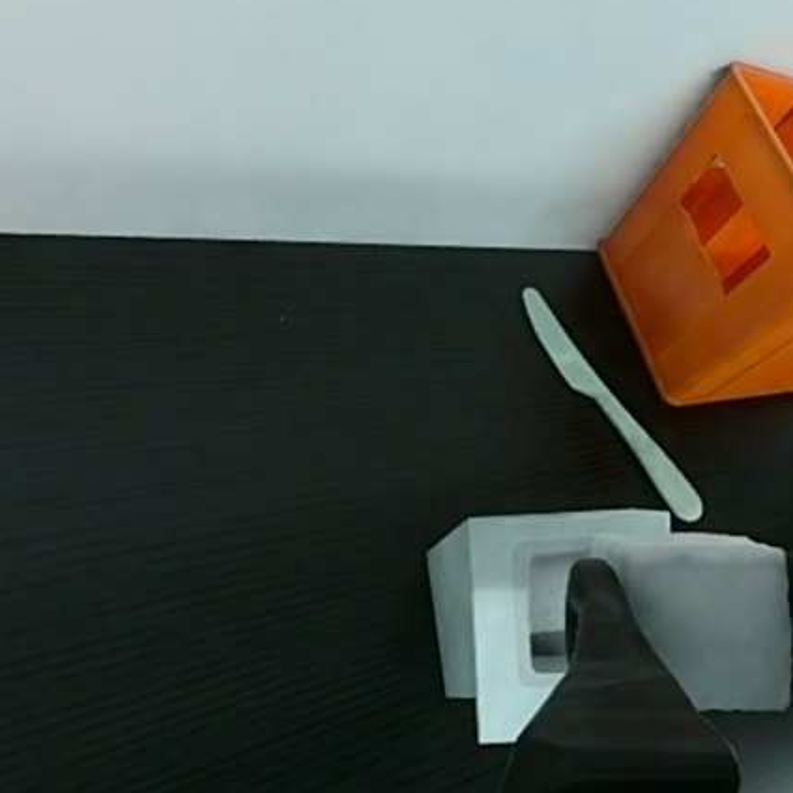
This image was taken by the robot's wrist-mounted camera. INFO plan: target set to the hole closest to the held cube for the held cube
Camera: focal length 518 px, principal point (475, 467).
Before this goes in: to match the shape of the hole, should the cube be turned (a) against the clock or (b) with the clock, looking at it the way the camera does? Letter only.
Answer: a

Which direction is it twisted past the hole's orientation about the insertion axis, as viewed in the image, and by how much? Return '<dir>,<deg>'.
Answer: clockwise,3

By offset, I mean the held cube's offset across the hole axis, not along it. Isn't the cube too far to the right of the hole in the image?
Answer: Yes

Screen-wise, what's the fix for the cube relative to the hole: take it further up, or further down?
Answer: Take it further down on the screen.
